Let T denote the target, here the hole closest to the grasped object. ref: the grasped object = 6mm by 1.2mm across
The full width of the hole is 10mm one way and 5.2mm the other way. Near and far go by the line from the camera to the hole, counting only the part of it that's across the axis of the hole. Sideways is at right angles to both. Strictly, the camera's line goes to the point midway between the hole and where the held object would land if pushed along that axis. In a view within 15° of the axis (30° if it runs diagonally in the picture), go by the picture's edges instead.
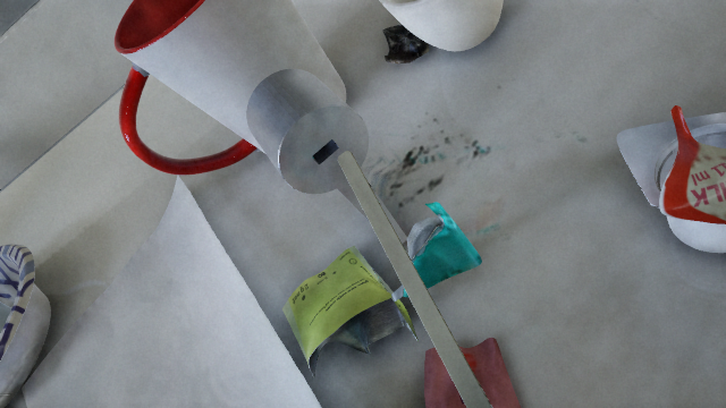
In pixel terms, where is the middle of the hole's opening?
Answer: [325, 152]
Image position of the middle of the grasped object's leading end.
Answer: [343, 153]
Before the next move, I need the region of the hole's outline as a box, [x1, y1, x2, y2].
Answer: [311, 138, 339, 165]
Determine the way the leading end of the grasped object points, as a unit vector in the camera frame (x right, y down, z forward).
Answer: [-0.39, -0.74, 0.55]
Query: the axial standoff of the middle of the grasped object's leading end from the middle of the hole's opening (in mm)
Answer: 2.7
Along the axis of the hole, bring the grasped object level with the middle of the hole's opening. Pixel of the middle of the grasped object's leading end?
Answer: [339, 150]
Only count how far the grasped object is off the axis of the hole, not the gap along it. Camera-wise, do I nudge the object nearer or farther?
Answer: nearer
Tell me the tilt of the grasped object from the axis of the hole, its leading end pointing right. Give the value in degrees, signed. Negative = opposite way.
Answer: 11
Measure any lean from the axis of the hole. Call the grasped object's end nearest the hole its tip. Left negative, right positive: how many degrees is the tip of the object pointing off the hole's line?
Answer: 11°
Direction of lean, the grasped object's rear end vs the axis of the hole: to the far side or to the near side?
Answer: far side
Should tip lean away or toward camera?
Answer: away
